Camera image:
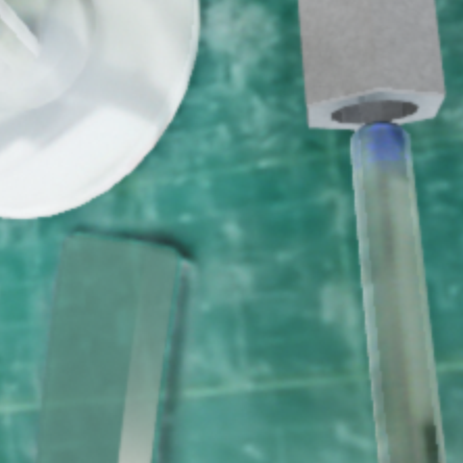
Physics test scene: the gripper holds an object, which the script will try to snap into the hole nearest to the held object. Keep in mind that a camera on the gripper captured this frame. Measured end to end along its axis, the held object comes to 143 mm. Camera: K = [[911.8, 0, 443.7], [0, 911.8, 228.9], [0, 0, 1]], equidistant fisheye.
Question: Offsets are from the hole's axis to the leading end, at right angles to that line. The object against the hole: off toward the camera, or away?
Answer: toward the camera
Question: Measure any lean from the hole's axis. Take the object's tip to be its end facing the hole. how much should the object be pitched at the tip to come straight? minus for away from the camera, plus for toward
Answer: +14°
